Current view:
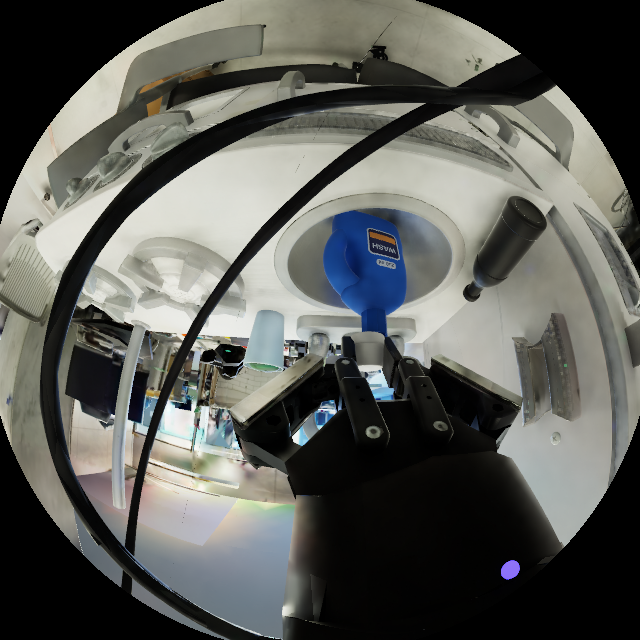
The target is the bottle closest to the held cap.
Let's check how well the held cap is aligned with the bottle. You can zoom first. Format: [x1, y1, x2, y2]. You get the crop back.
[320, 310, 420, 410]
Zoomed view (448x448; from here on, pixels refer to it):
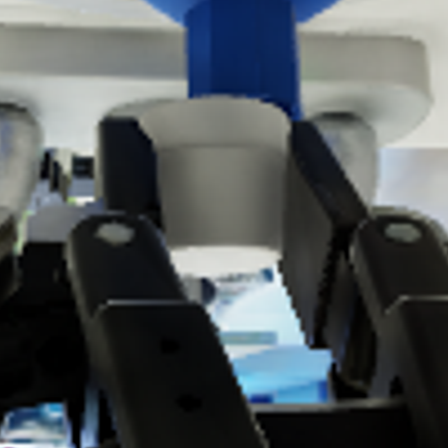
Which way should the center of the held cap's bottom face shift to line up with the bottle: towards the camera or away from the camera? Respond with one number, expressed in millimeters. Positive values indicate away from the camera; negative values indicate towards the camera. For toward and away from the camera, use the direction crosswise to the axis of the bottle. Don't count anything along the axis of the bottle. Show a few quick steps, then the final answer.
Leading end at (211, 125), bottle at (245, 116)
Gap along the axis ≈ 3.4 mm
Pushed straight on, it lands at (210, 105)
Its miss has a component of 11.9 px towards the camera
Scale that way ≈ 2.08 px/mm
Offset = 11.9 / 2.08 = 5.7 mm
Answer: 5.7
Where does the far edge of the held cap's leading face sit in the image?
(213, 151)
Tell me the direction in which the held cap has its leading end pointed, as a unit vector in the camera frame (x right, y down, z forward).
[0.05, -0.90, 0.43]
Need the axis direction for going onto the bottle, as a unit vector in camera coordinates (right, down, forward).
[0.05, -0.91, 0.41]
